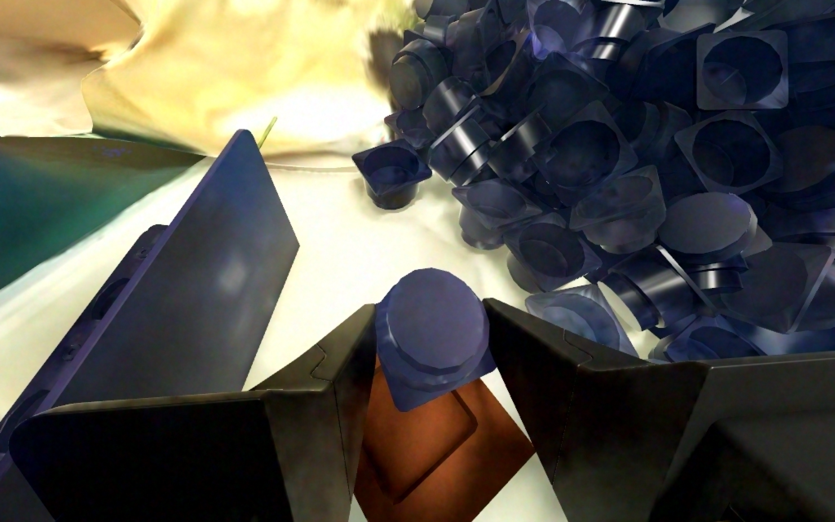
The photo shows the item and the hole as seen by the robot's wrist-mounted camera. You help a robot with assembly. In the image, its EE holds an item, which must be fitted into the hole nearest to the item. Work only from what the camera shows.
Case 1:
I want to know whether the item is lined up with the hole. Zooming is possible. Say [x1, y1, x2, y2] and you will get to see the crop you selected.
[160, 32, 650, 522]
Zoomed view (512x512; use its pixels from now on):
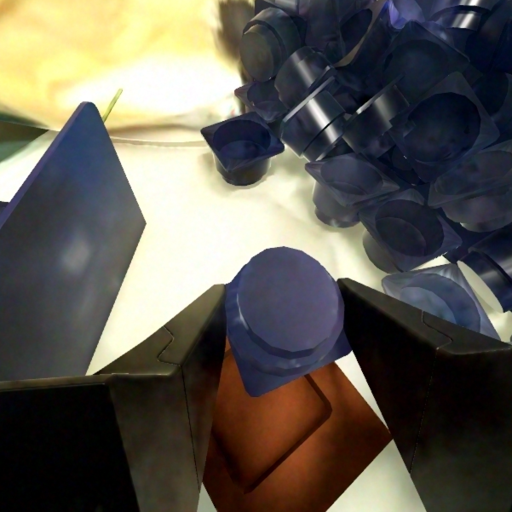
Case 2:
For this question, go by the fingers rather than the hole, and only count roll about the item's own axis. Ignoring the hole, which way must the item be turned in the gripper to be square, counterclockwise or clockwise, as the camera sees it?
It must be turned clockwise in the gripper.
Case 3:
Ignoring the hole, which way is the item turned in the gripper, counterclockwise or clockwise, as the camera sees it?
It's turned counterclockwise in the gripper.
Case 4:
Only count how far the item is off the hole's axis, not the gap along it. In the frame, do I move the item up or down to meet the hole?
down
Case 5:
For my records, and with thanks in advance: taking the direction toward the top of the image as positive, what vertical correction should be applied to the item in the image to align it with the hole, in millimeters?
-27 mm
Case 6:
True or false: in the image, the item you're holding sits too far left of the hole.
False
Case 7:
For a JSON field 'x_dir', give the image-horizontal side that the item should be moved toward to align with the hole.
left
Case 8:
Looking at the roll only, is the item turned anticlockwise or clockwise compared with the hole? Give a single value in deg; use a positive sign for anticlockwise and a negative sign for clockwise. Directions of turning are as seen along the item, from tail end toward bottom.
-14
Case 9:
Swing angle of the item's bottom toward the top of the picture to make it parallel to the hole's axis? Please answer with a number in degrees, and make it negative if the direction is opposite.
1
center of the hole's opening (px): [257, 397]
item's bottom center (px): [280, 319]
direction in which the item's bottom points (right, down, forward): [-0.04, 0.51, 0.86]
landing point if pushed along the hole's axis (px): [278, 329]
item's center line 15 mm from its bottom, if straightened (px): [283, 308]
